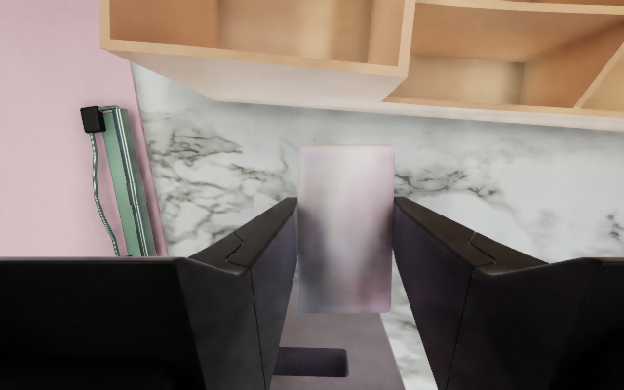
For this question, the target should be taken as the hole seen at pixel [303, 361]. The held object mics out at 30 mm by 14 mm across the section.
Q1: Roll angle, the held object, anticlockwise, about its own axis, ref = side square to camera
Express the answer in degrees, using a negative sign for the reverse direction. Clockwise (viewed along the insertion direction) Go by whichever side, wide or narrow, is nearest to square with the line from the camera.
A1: 6

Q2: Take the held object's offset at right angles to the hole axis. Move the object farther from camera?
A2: Yes

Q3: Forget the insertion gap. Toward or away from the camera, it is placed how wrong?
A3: Too much toward the camera

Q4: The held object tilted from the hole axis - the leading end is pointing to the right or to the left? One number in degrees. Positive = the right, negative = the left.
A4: 0

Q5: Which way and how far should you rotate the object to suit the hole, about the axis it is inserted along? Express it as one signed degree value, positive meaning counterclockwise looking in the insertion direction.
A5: -2°

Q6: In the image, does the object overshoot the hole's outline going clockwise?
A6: No.

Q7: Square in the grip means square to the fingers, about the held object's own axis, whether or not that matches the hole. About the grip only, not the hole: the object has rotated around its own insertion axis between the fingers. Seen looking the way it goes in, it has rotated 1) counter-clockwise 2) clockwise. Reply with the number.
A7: 1

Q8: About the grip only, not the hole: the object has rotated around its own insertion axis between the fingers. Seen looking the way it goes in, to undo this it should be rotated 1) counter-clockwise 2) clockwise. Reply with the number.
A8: 2

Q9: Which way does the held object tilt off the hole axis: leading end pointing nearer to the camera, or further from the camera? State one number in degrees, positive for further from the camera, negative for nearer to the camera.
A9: -2

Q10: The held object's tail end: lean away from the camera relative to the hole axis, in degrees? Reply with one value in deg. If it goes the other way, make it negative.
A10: 2

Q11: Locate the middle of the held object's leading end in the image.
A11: x=343, y=305

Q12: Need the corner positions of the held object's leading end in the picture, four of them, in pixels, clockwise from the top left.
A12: x=300, y=297, x=382, y=297, x=392, y=315, x=298, y=315

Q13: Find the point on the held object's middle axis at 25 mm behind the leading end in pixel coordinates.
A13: x=343, y=233

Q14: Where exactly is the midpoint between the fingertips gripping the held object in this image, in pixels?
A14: x=339, y=212

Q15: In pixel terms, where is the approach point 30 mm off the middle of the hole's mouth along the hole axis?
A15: x=303, y=283

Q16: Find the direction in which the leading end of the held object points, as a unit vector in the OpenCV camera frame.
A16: [0.00, 0.99, 0.10]

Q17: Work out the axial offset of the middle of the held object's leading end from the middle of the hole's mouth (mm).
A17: 24.4

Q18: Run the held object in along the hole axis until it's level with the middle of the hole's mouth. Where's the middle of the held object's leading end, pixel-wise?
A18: x=342, y=371

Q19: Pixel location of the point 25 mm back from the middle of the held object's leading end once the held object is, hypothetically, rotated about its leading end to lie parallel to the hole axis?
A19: x=344, y=234
